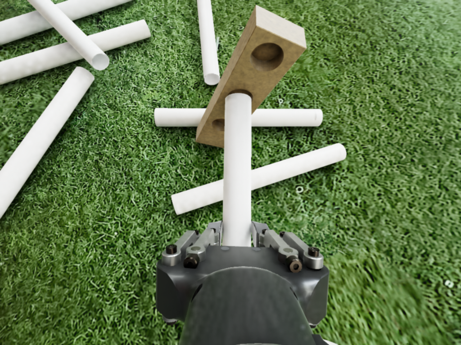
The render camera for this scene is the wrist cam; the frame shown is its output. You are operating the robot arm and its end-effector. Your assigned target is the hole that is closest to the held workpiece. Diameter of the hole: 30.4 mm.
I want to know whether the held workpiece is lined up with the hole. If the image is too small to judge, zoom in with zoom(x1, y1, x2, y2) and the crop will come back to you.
zoom(150, 60, 300, 210)
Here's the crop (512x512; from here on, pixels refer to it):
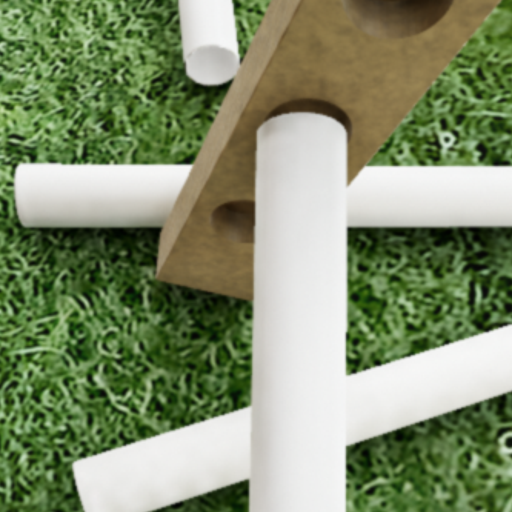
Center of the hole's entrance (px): (307, 131)
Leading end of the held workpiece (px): (301, 134)
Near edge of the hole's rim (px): (308, 98)
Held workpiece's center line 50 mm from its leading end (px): (299, 281)
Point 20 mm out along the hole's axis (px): (306, 180)
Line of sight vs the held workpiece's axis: 62.8°
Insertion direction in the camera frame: [0.03, -0.93, 0.37]
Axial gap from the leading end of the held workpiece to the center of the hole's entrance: 4.3 mm
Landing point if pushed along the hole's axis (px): (301, 124)
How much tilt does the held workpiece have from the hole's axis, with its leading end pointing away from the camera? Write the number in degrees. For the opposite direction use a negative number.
-13.5
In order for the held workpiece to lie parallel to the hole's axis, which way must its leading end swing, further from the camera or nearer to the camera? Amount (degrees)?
Further, 13.5°
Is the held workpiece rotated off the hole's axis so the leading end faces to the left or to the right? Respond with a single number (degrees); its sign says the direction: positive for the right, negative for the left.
-0.6
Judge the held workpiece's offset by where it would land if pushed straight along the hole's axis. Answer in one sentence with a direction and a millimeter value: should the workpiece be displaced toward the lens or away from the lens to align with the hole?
It should be displaced 3.4 mm away from the lens.
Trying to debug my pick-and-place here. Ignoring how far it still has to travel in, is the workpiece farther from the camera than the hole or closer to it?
Closer
